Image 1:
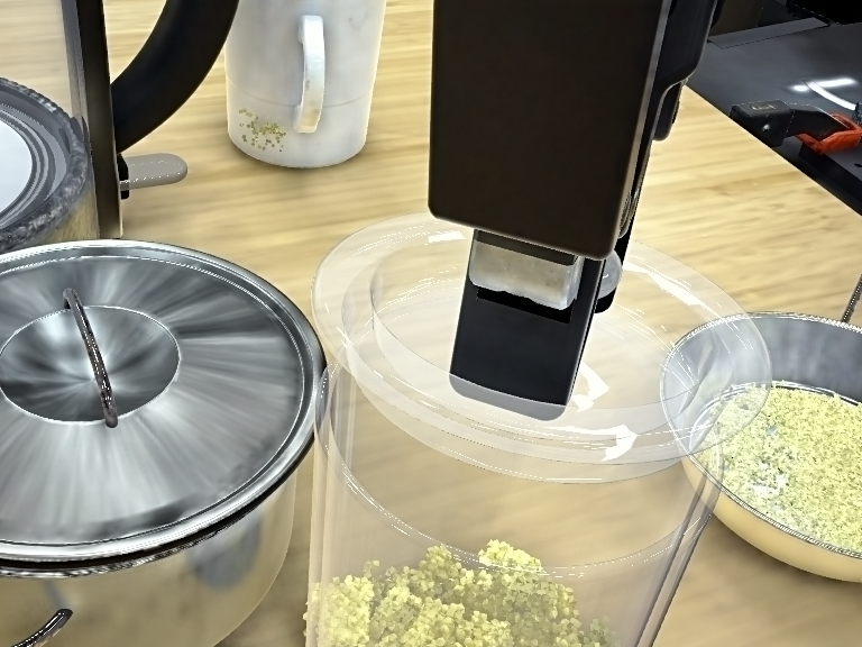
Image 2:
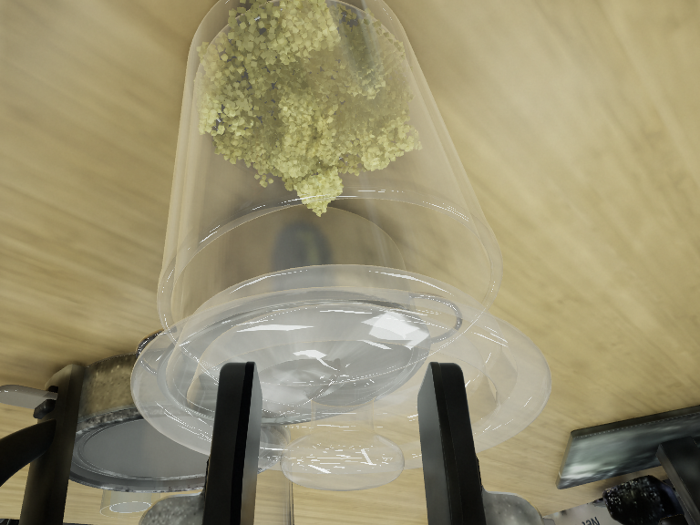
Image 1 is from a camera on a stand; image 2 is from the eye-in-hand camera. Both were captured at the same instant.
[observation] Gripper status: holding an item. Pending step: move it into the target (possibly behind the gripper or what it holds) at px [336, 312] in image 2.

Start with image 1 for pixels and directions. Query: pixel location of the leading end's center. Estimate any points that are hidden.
(528, 371)
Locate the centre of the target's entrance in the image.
(520, 414)
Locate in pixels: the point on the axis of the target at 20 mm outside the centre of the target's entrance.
(537, 340)
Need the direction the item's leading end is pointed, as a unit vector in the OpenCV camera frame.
[-0.15, 0.86, 0.49]
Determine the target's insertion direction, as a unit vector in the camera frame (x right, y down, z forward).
[-0.12, 0.79, 0.60]
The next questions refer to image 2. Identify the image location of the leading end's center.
(342, 353)
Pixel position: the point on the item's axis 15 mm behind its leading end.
(342, 413)
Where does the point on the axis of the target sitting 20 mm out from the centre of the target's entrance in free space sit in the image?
(346, 384)
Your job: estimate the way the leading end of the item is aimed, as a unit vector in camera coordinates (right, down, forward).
[-0.01, -0.80, 0.60]
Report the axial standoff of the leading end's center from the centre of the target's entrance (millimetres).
12 mm
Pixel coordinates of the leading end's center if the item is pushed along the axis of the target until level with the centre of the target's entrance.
(336, 312)
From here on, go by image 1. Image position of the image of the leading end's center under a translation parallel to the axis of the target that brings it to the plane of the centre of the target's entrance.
(519, 414)
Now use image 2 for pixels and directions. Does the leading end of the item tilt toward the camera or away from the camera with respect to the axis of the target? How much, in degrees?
0 degrees
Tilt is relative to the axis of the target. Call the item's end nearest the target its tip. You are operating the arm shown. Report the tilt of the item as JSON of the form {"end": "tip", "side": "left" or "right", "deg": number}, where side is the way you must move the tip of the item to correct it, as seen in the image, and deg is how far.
{"end": "tip", "side": "left", "deg": 7}
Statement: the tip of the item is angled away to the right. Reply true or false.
true
